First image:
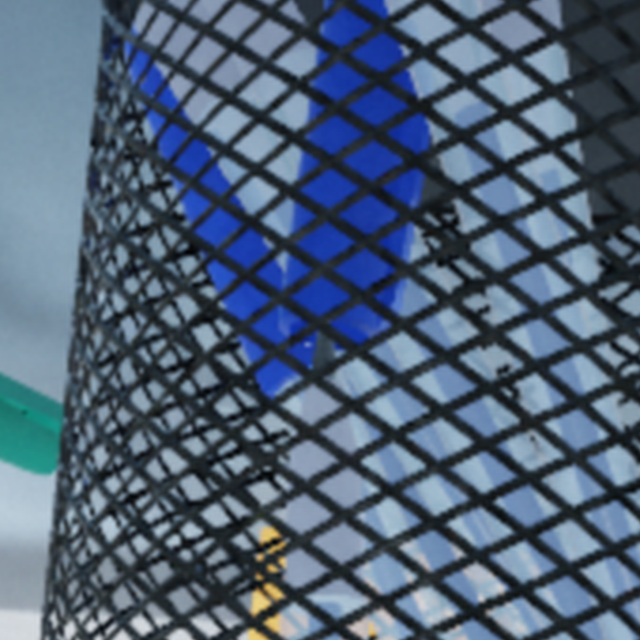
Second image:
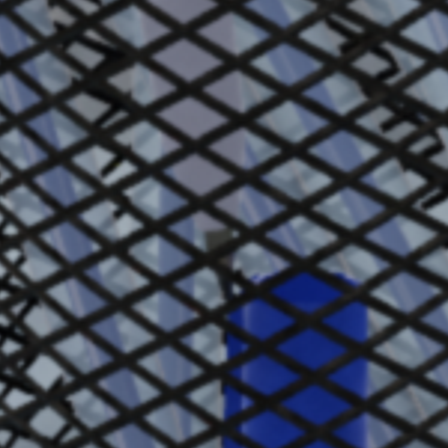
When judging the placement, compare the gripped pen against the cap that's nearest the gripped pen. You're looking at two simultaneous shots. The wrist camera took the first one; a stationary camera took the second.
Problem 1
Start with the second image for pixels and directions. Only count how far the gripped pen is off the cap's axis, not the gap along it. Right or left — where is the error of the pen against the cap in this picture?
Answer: Left
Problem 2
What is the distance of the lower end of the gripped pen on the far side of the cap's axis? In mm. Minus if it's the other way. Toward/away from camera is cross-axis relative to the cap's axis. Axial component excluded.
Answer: -7.3
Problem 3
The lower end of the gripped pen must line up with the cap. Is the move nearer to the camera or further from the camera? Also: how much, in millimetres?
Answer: further, 7.3 mm
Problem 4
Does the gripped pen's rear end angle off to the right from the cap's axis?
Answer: no
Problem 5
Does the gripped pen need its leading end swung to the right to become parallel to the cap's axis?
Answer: no
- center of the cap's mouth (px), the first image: [329, 334]
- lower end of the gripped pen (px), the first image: [324, 315]
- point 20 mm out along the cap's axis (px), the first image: [299, 554]
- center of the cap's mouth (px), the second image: [306, 287]
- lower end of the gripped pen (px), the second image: [228, 299]
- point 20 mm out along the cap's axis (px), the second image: [307, 38]
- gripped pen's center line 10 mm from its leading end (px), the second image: [209, 173]
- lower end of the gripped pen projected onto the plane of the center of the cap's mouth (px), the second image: [228, 320]
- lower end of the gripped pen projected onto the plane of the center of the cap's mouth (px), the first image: [327, 295]
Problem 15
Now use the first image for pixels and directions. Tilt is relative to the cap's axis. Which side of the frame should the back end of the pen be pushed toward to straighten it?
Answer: Left
